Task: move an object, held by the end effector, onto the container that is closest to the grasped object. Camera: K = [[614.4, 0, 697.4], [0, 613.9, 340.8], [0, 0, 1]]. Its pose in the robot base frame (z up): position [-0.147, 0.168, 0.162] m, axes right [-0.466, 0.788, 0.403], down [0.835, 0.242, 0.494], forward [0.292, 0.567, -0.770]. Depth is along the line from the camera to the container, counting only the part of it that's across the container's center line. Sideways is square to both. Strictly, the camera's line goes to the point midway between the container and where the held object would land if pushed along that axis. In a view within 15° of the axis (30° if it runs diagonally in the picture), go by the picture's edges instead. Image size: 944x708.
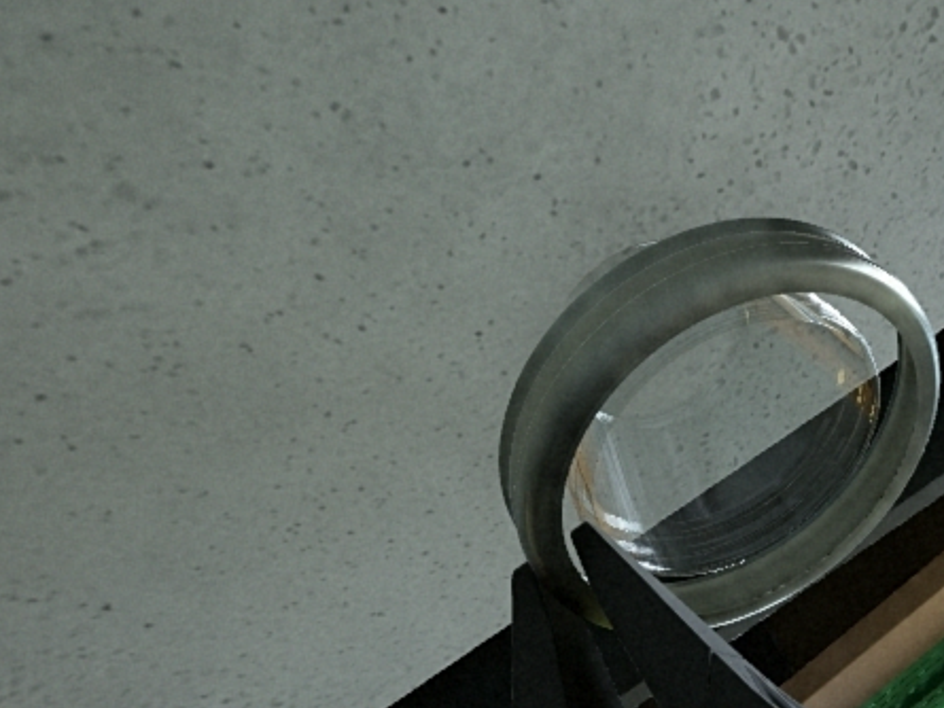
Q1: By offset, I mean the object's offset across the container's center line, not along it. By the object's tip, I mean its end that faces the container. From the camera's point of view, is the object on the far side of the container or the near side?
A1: The near side
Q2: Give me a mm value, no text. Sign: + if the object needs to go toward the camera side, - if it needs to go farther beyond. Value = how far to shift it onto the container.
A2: -25.5
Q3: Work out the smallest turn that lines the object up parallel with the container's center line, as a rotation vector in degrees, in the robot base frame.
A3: [-1, 2, 0]
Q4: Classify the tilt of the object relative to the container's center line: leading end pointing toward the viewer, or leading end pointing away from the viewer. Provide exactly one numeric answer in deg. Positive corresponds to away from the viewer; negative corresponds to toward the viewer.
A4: 2
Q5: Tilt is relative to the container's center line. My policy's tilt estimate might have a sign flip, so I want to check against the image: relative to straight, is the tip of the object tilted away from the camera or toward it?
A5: The tip is tilted away from the camera.
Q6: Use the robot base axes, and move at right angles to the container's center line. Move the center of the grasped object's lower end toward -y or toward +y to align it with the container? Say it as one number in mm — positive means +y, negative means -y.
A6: 21.5
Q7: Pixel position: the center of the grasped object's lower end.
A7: (723, 427)
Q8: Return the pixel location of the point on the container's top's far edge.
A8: (798, 532)
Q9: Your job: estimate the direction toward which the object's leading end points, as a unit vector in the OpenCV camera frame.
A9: [-0.40, -0.46, 0.79]
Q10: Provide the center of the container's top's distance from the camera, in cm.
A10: 15.5 cm
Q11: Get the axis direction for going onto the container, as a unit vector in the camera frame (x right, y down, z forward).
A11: [-0.40, -0.49, 0.77]
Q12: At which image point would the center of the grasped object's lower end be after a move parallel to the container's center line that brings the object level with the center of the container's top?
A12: (702, 397)
